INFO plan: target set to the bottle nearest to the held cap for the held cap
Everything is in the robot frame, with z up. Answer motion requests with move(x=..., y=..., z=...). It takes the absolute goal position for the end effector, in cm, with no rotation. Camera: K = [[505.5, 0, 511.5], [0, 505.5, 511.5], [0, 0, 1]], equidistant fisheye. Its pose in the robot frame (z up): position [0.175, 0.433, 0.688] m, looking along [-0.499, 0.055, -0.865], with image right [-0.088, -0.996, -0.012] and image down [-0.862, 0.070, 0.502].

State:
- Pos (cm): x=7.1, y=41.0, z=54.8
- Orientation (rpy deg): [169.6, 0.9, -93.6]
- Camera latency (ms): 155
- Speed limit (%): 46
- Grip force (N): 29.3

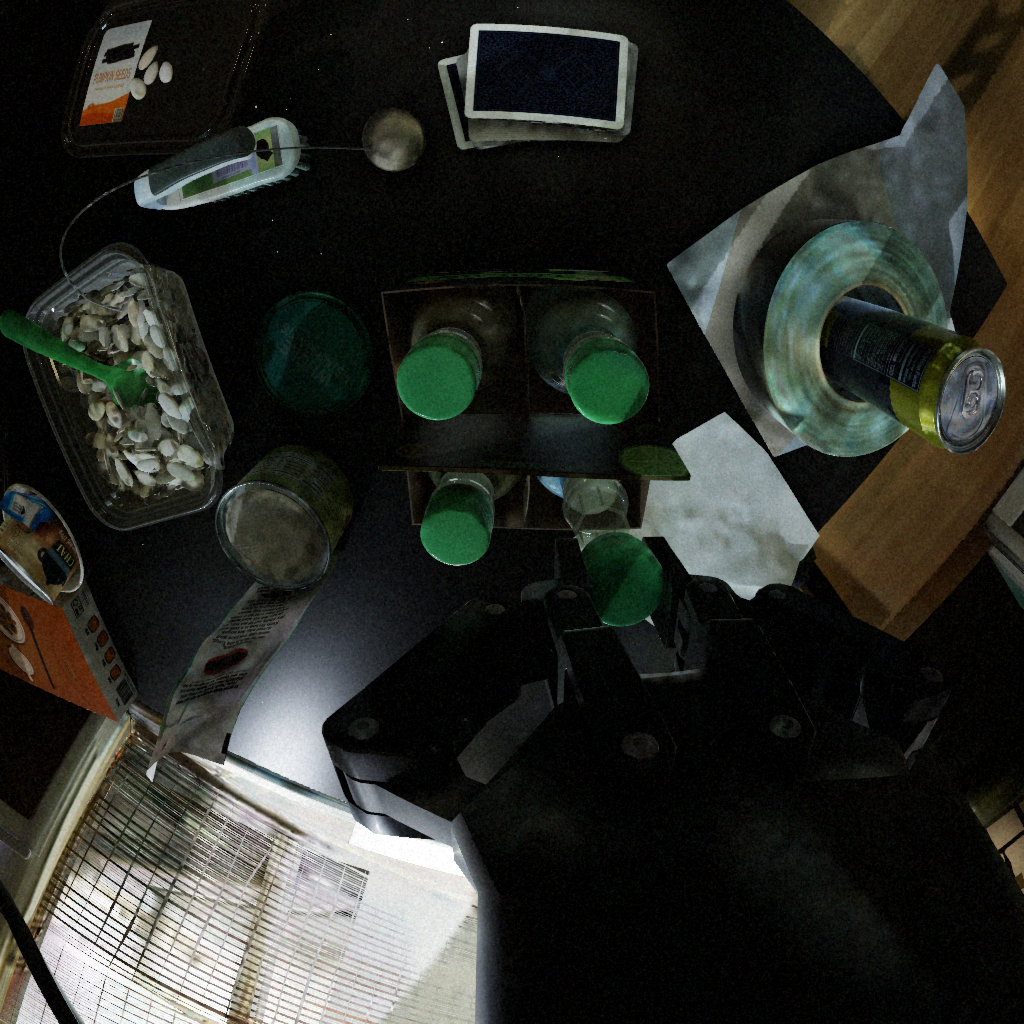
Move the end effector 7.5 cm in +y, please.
move(x=7.1, y=48.5, z=54.8)
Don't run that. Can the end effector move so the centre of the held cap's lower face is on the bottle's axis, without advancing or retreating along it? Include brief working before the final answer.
Now at x=7.1, y=41.0, z=54.8
Move by x=0.2, y=0.1, z=0.0
x: 7.1 + 0.2 = 7.3
y: 41.0 + 0.1 = 41.1
z: 54.8 + 0.0 = 54.8
Answer: move(x=7.3, y=41.1, z=54.8)
